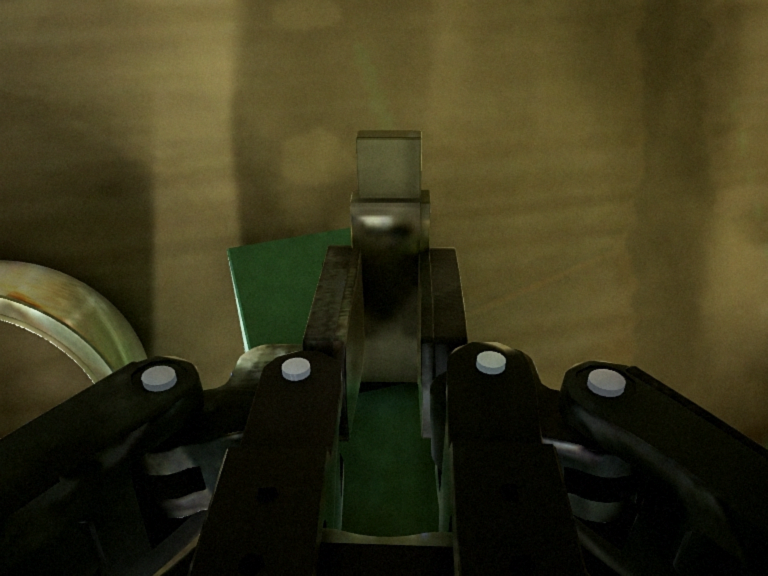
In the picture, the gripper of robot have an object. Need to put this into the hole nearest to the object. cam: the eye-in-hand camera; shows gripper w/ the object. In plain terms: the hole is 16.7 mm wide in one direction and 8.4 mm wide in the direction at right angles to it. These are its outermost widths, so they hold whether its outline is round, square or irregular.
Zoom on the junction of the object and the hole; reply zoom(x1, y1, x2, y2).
zoom(280, 90, 580, 390)
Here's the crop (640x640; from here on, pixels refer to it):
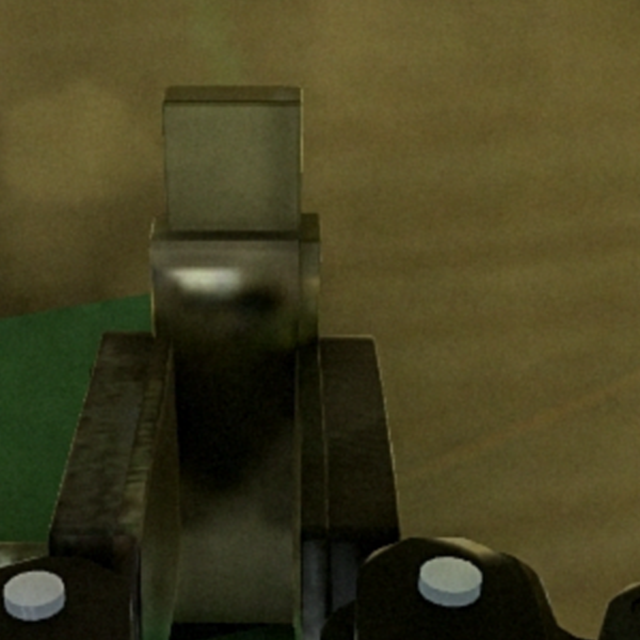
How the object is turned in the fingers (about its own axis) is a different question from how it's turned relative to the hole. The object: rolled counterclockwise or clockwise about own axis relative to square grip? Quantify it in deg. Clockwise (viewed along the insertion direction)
clockwise, 1 degree
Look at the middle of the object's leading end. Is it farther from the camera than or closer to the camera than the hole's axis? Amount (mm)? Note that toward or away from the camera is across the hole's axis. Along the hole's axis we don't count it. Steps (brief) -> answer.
Leading end at (238, 606), hole at (222, 606)
Gap along the axis ≈ 0.5 mm
Pushed straight in, it lands at (238, 610)
Its miss has a component of 3.4 px closer to the camera
Scale that way ≈ 6.73 px/mm
Offset = 3.4 / 6.73 = 0.5 mm
Final answer: closer, 0.5 mm
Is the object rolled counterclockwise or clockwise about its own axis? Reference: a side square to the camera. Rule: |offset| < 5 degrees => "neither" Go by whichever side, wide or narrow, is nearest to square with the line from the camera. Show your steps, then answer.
Across its leading end, its midline runs from (166, 606) to (311, 607)
Square to the camera, that would run from (166, 607) to (311, 606)
So it's rolled about 2° clockwise
Final answer: neither
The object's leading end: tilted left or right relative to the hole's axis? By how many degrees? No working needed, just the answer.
0 degrees
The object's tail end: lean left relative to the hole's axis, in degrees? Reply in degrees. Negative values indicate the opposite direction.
0
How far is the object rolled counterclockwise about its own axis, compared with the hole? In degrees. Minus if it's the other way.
-19
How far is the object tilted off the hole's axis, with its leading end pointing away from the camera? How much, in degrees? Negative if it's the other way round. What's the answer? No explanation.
-7
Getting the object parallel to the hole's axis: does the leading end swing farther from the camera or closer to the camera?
farther
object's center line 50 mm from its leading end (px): (234, 159)
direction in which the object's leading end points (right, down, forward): [0.01, 0.85, 0.52]
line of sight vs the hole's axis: 45 degrees
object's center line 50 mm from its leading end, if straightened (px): (238, 188)
